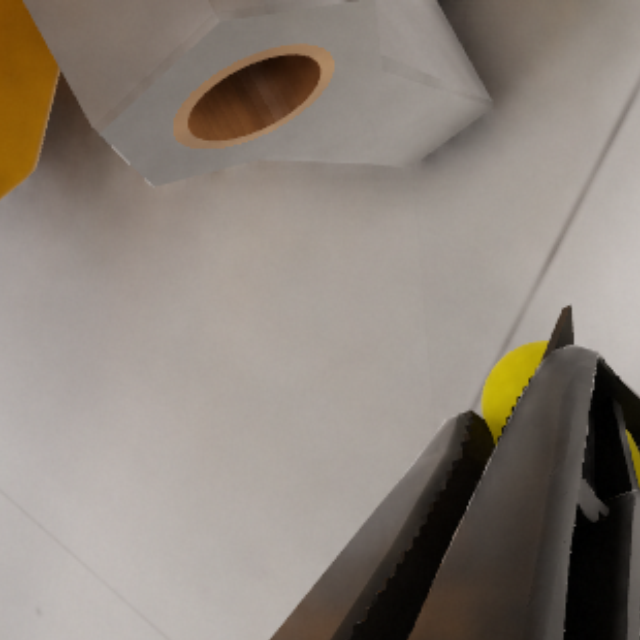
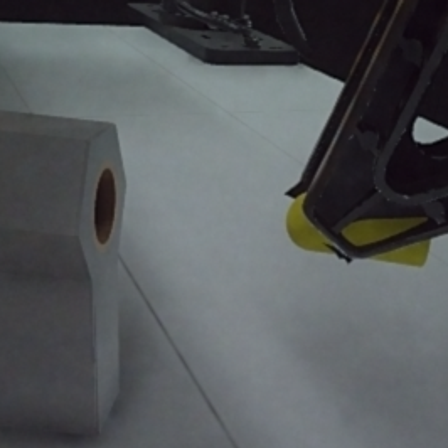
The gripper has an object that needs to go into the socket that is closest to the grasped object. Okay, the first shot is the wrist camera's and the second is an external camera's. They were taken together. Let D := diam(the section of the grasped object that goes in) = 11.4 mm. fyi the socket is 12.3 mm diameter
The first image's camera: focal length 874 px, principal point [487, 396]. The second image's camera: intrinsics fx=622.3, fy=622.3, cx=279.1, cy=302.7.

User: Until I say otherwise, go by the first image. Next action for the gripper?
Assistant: Swing the object's rear end 6° to the right, pivoting on its leading end. Move the object 9.4 mm to the left and 2.2 mm further from the camera. Then push it straight in.
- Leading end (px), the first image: [520, 345]
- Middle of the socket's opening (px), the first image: [256, 99]
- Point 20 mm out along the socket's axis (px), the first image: [369, 306]
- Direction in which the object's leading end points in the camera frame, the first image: [-0.39, -0.92, 0.03]
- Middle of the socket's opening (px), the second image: [105, 206]
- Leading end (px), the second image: [285, 219]
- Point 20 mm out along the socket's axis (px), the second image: [229, 220]
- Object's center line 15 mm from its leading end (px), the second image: [371, 226]
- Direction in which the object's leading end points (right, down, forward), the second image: [-0.99, -0.09, 0.08]
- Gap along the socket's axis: 29.2 mm
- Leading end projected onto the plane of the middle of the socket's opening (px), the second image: [120, 201]
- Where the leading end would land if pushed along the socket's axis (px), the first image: [349, 35]
